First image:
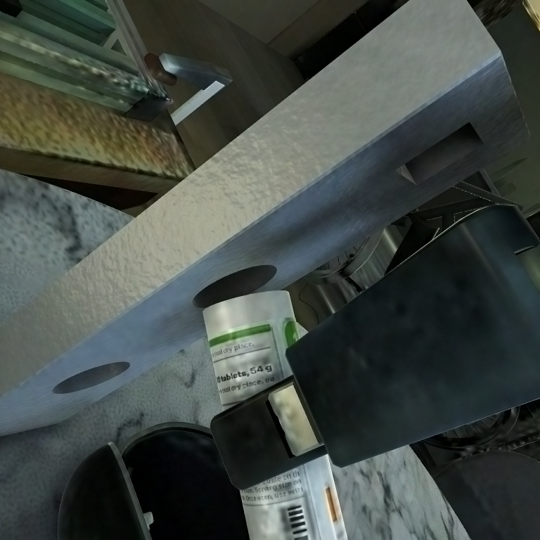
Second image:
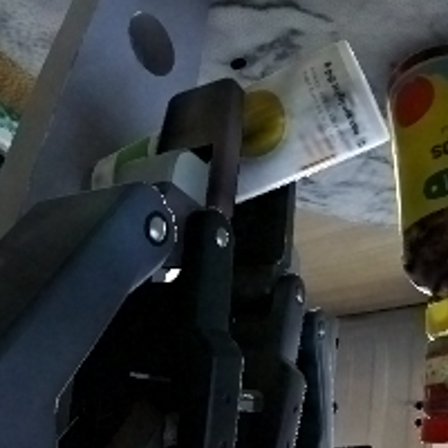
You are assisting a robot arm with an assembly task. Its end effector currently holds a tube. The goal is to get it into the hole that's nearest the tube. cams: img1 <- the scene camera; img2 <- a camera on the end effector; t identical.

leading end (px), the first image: (246, 302)
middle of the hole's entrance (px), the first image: (235, 287)
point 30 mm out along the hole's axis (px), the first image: (271, 372)
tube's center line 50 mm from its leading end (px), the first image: (281, 460)
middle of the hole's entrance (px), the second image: (113, 201)
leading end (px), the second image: (122, 198)
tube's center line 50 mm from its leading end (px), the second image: (260, 137)
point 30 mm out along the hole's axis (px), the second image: (184, 186)
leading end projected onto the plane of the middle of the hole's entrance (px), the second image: (109, 201)
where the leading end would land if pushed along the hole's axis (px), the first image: (239, 286)

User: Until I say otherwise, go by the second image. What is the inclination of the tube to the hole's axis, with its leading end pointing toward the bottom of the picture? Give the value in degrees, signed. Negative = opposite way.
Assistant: 9

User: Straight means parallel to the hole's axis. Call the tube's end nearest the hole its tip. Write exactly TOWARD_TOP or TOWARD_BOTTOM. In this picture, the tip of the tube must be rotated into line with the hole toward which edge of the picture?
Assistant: TOWARD_TOP

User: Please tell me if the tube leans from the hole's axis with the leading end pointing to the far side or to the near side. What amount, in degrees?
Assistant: near side, 7 degrees

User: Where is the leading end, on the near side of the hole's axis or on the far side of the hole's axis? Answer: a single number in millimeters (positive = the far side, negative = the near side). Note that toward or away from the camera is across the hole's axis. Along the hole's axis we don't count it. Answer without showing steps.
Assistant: -1.6

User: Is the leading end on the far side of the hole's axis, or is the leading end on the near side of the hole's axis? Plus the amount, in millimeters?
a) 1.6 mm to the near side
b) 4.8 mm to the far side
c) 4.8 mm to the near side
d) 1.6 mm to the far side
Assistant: a

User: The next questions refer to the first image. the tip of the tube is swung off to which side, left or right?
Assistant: right

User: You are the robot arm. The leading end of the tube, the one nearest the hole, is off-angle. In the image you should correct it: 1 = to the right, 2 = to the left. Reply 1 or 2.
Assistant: 2
